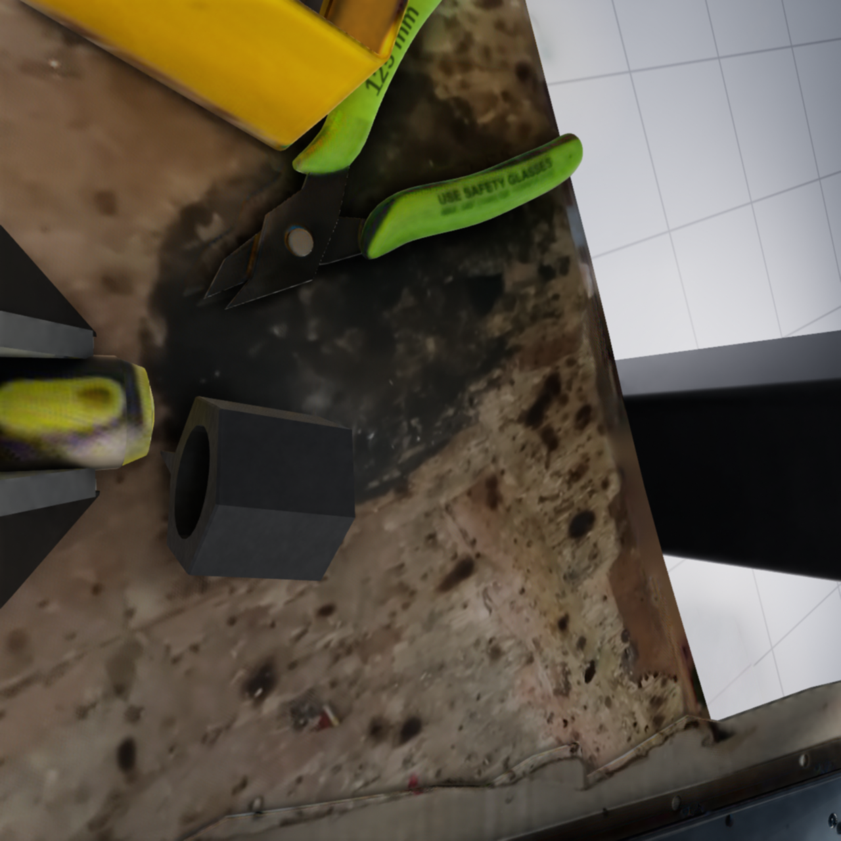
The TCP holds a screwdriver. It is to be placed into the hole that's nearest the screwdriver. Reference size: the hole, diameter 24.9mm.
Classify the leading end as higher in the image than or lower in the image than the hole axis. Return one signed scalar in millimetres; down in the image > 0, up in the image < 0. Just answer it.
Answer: -13.7
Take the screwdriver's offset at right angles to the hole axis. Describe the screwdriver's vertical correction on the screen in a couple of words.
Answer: Move it down
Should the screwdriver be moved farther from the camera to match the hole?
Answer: No
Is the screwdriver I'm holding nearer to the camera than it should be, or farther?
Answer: It's farther than it should be.
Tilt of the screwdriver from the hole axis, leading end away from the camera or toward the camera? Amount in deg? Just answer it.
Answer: Toward, 2°
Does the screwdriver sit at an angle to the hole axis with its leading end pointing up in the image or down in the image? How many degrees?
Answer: Up, 10°
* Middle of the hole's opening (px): (191, 481)
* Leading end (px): (151, 411)
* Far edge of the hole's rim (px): (176, 477)
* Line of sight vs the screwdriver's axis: 80°
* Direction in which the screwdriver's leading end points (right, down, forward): [0.87, -0.03, 0.49]
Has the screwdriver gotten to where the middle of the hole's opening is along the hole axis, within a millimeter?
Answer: No
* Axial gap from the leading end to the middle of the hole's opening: 9.8 mm
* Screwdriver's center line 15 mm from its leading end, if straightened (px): (75, 400)
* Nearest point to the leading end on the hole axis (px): (144, 476)
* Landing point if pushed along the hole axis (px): (196, 418)
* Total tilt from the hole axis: 10°
